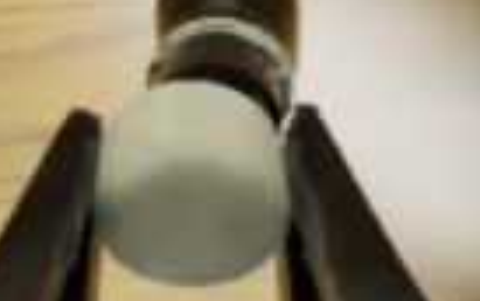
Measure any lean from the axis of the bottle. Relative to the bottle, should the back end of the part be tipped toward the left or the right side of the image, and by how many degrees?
Toward the left side, 8.4 degrees
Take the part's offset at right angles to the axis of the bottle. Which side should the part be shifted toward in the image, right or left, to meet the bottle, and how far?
Right, 2.7 mm
